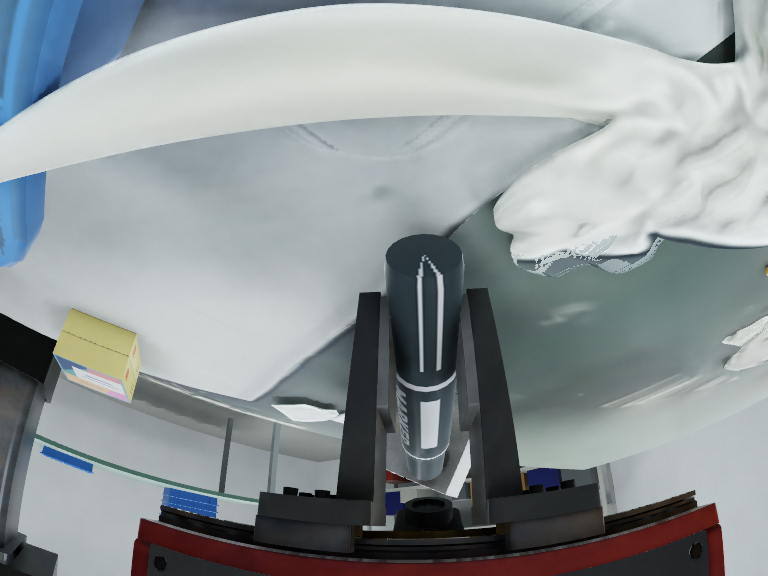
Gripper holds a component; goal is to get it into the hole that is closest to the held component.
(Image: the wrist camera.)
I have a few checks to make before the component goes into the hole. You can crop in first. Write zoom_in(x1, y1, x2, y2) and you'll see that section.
zoom_in(310, 380, 450, 520)
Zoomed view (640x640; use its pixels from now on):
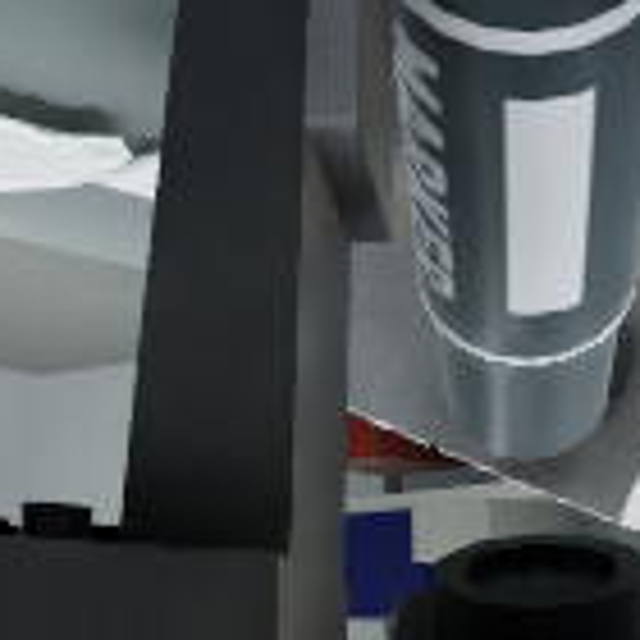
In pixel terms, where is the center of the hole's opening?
(544, 350)
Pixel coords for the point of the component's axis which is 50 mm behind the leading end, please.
(528, 192)
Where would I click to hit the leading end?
(526, 386)
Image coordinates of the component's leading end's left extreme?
(444, 384)
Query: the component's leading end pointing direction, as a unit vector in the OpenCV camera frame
[0.09, 0.77, 0.64]
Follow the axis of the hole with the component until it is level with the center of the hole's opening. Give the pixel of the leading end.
(545, 396)
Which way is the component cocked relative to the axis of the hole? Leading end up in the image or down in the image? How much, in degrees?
down, 14°
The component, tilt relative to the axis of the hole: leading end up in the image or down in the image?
down
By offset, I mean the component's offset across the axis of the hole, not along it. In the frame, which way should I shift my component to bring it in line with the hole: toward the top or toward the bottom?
top
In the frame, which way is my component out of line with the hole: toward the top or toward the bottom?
bottom
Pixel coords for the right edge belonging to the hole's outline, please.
(636, 340)
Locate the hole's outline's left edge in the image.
(454, 358)
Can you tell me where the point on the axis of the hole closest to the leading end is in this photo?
(526, 338)
